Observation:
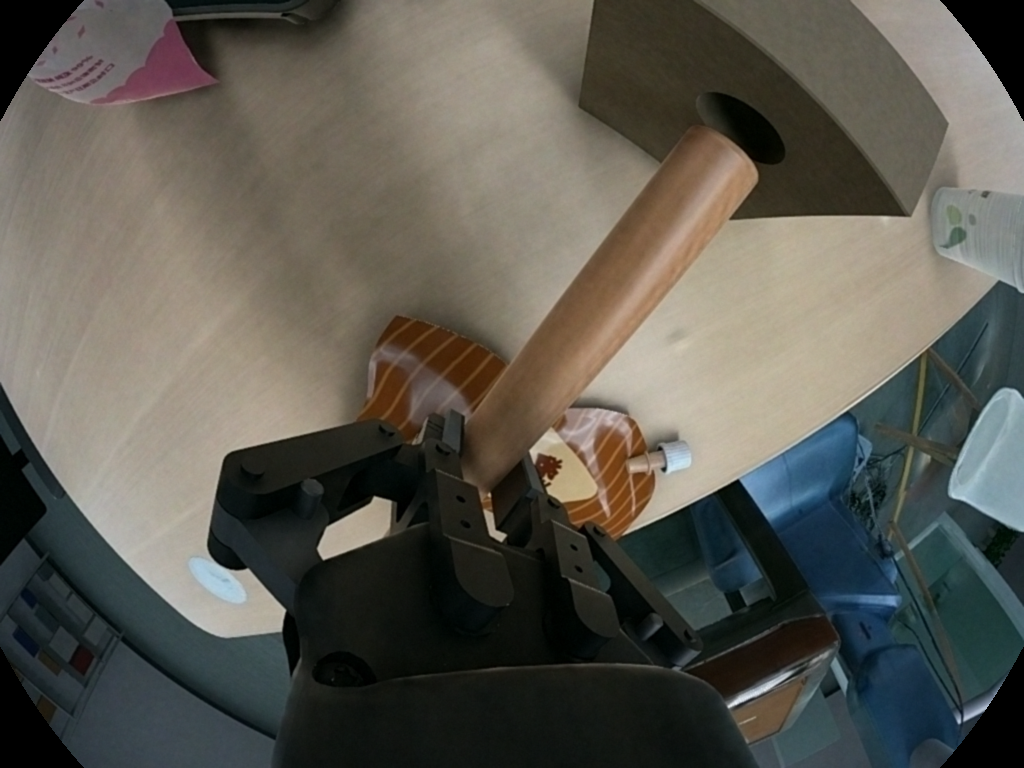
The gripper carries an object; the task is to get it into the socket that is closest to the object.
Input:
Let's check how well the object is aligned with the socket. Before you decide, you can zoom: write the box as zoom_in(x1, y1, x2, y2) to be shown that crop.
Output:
zoom_in(510, 20, 880, 390)
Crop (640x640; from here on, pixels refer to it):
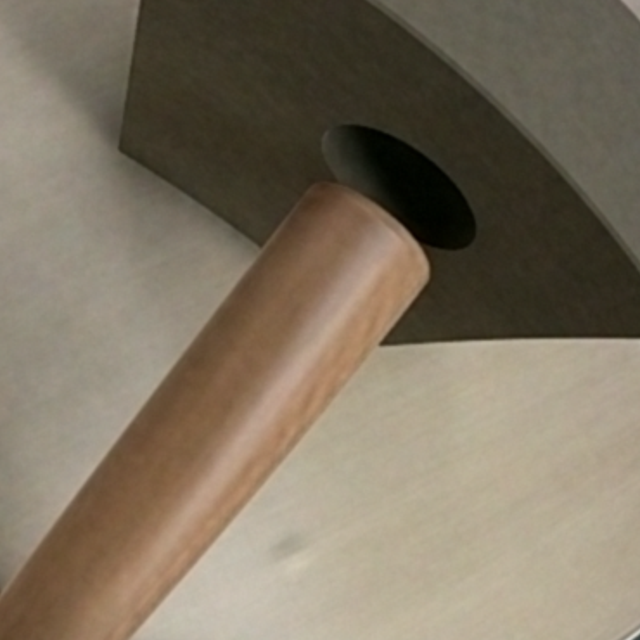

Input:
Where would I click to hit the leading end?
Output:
(375, 225)

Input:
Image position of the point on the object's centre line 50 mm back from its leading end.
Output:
(203, 444)

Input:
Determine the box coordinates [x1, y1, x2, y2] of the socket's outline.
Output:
[322, 124, 475, 250]

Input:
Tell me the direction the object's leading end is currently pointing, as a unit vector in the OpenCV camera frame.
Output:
[0.54, -0.69, -0.48]

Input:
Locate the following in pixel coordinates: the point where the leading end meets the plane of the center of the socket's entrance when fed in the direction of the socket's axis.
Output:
(397, 194)

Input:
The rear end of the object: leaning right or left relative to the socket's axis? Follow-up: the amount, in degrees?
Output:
Left, 3 deg

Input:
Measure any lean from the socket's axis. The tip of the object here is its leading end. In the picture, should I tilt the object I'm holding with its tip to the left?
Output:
Yes

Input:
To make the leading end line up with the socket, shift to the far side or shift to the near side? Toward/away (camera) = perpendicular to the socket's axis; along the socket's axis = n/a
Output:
Near side

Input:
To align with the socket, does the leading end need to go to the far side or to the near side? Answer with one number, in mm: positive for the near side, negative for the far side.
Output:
1.8

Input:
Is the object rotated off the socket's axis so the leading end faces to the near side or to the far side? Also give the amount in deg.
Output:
Near side, 8 deg

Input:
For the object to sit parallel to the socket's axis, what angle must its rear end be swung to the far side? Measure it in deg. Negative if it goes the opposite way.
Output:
-8
